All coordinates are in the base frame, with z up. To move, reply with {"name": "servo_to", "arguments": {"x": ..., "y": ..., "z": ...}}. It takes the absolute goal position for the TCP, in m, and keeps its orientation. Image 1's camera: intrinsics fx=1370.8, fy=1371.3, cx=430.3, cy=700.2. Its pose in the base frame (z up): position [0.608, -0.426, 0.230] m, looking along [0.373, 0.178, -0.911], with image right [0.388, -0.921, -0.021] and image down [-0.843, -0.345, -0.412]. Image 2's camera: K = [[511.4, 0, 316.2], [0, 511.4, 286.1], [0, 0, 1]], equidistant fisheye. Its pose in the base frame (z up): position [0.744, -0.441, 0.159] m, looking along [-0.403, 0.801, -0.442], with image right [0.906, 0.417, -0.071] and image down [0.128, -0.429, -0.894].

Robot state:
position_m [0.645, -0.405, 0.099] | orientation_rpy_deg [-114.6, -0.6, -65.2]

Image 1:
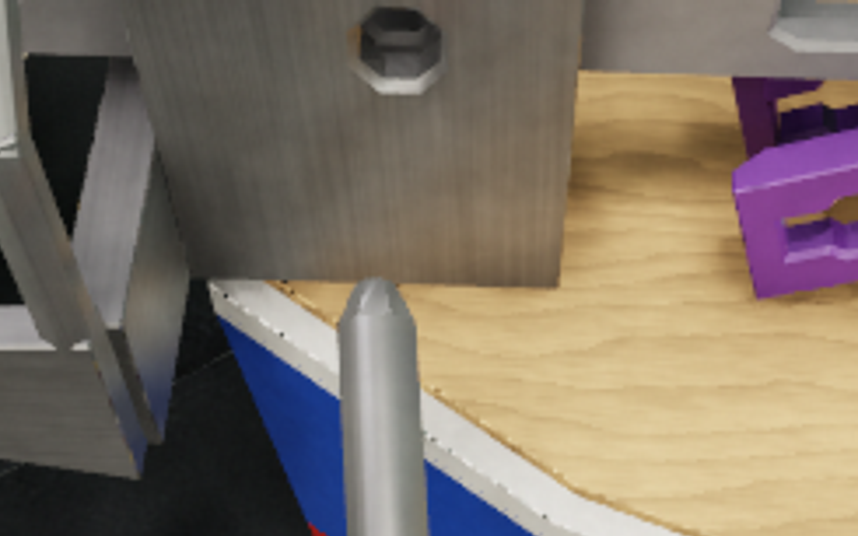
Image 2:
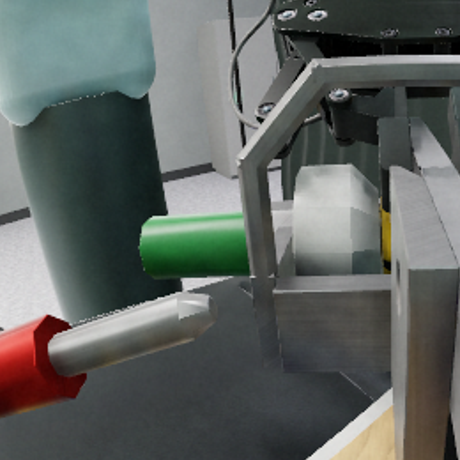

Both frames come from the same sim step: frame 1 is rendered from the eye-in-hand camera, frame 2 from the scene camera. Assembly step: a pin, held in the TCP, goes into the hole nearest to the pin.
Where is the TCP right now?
[0.645, -0.405, 0.099]
